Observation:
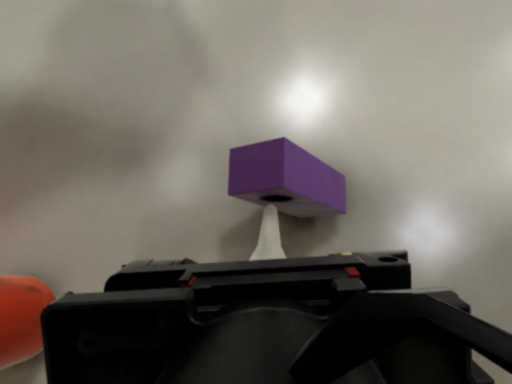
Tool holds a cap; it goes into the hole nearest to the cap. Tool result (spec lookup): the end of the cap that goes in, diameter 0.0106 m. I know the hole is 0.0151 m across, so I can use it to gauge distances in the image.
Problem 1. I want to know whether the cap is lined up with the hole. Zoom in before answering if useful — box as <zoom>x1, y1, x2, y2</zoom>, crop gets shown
<zoom>230, 180, 330, 280</zoom>
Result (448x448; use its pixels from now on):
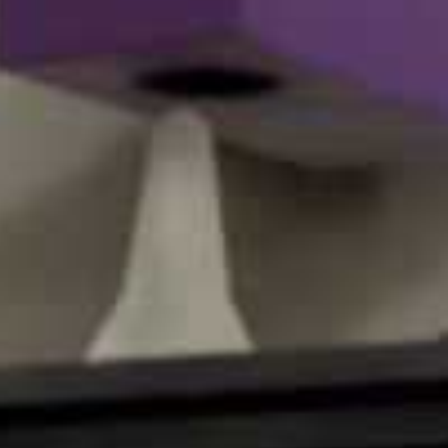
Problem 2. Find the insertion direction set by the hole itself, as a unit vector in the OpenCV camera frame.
[0.03, -0.97, 0.23]
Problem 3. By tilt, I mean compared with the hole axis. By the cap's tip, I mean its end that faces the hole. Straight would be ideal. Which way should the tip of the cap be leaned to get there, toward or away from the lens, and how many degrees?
Toward the lens, 9°
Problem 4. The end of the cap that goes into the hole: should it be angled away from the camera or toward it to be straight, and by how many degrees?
Toward the camera, 9°
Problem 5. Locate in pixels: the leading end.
(183, 112)
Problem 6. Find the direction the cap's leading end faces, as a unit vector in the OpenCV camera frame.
[0.05, -0.93, 0.37]
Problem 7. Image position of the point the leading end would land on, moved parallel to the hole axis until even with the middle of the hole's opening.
(184, 83)
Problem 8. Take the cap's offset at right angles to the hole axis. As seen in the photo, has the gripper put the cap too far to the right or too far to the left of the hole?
It has put it too far to the left.
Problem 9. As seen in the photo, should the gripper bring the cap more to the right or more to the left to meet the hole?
It should bring it more to the right.
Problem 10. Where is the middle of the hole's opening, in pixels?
(209, 83)
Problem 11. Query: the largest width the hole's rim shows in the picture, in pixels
127 px
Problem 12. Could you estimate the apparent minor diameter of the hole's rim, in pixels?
27 px
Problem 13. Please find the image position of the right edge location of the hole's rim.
(273, 84)
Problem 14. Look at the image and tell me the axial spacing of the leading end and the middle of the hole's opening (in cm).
0.36 cm
